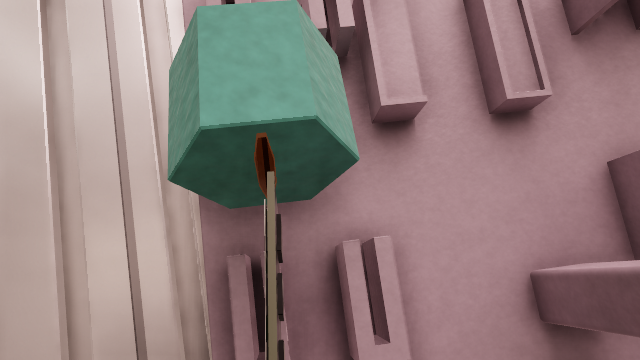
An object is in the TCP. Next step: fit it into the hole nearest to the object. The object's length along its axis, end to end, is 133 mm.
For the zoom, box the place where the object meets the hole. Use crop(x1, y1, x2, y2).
crop(140, 80, 420, 360)
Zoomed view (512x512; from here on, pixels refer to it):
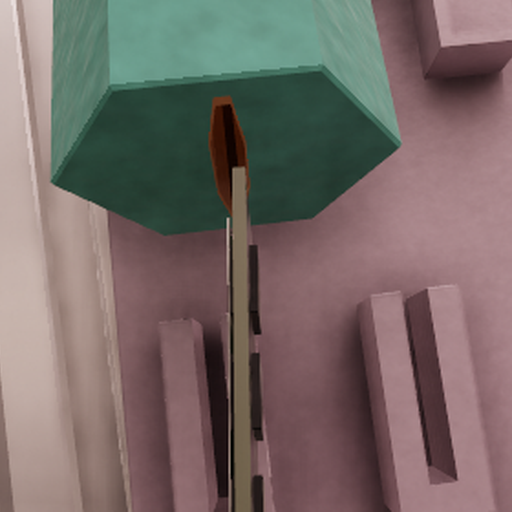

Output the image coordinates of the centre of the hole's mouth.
(230, 166)

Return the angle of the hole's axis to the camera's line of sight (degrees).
61°

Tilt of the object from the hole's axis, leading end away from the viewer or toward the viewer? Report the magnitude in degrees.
Toward, 2°

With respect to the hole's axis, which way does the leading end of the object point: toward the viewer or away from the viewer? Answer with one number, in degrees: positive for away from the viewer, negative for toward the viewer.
-2

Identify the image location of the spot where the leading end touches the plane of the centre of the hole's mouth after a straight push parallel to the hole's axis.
(238, 164)

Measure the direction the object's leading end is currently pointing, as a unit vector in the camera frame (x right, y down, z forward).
[-0.06, -0.91, 0.42]

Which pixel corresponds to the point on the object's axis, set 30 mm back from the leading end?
(248, 442)

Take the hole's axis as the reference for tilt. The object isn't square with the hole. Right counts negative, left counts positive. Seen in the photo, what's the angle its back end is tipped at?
5°

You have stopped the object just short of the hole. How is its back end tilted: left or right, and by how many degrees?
Left, 5°

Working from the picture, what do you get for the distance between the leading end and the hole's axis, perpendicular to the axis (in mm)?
1.3 mm
